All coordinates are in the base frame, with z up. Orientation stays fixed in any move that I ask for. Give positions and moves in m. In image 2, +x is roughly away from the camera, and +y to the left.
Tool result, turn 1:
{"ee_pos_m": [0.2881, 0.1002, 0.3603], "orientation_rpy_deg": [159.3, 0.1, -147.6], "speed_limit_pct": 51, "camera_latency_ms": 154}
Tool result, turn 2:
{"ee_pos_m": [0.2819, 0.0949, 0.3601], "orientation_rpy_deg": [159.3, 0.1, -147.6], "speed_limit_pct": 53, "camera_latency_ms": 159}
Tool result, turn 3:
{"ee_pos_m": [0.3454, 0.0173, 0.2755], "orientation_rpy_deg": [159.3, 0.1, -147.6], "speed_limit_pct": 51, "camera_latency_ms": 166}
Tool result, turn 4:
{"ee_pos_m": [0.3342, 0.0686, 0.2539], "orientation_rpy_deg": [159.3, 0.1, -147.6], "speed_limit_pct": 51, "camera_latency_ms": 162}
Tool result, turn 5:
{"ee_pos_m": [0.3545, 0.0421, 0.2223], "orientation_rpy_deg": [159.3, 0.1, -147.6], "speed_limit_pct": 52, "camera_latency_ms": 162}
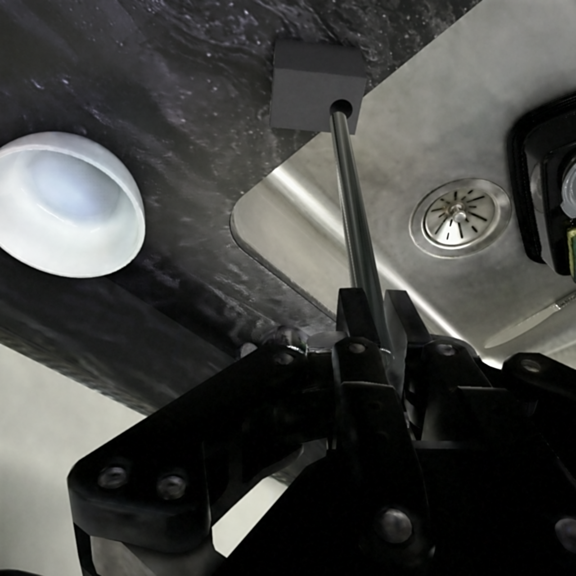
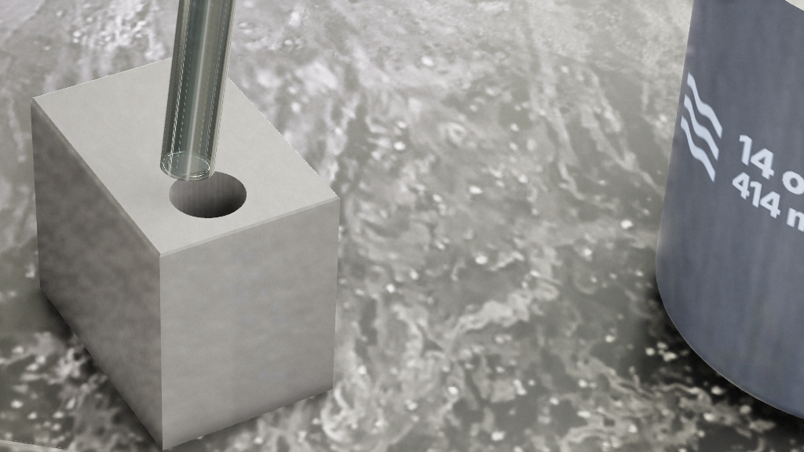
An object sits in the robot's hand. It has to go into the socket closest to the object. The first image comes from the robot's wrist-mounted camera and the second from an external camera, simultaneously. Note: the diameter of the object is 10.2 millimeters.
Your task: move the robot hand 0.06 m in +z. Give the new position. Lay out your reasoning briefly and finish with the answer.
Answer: Now at [0.3545, 0.0421, 0.2223]
Move by [0.0000, 0.0000, 0.0600]
x: 0.3545 + 0.0000 = 0.3545
y: 0.0421 + 0.0000 = 0.0421
z: 0.2223 + 0.0600 = 0.2823
Answer: [0.3545, 0.0421, 0.2823]
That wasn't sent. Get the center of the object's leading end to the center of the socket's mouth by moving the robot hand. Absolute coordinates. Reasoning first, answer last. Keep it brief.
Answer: Now at [0.3545, 0.0421, 0.2223]
Move by [0.0001, -0.0038, -0.0064]
x: 0.3545 + 0.0001 = 0.3546
y: 0.0421 - 0.0038 = 0.0383
z: 0.2223 - 0.0064 = 0.2159
Answer: [0.3546, 0.0383, 0.2159]
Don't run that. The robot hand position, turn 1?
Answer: [0.2881, 0.1002, 0.3603]
